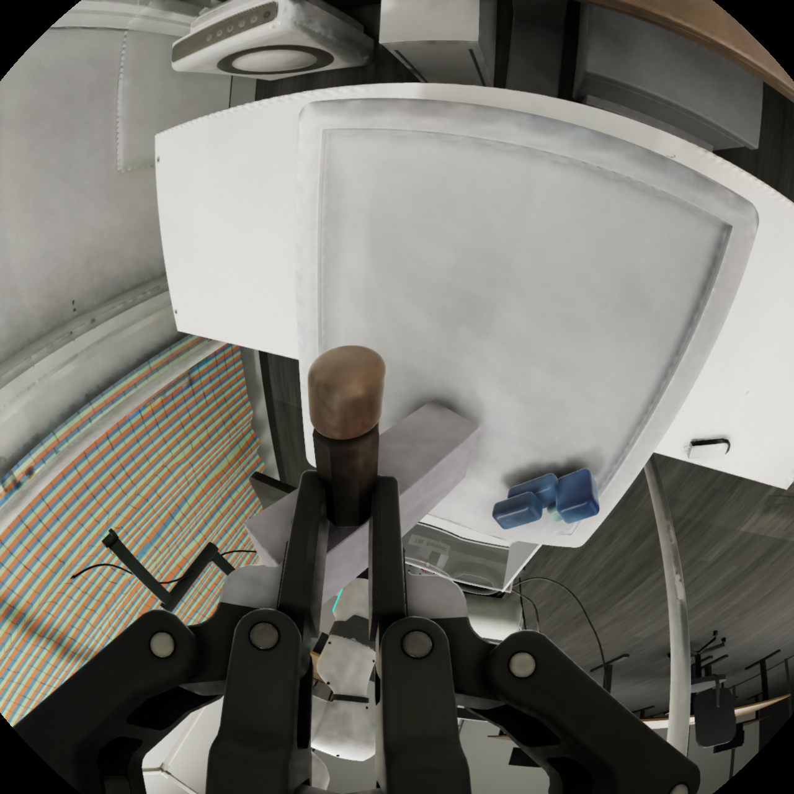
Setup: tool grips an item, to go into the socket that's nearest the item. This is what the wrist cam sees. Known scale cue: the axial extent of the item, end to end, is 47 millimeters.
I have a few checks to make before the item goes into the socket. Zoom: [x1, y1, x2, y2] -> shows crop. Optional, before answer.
[210, 380, 490, 660]
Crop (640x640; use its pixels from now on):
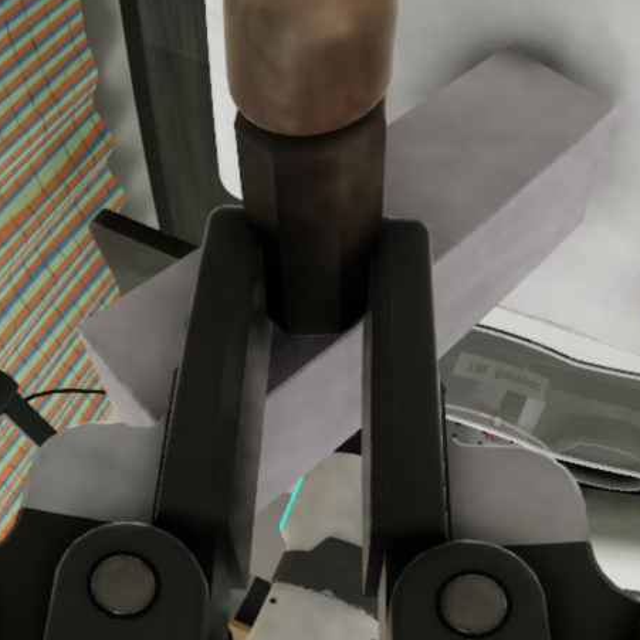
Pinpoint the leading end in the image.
(319, 294)
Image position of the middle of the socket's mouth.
(242, 314)
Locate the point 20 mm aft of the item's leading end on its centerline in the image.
(311, 182)
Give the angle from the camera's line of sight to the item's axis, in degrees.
36
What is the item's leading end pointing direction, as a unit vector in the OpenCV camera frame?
[-0.06, 0.81, 0.58]
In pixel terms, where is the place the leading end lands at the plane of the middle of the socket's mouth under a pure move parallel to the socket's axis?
(321, 340)
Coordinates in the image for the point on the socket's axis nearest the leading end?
(234, 267)
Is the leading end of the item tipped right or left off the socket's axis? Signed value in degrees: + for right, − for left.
+1
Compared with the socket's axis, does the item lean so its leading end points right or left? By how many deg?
1° right
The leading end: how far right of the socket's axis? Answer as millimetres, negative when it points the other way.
+10
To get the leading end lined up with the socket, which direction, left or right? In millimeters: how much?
10 mm left
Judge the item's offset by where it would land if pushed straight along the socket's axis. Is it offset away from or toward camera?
Toward
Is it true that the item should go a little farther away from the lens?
Yes
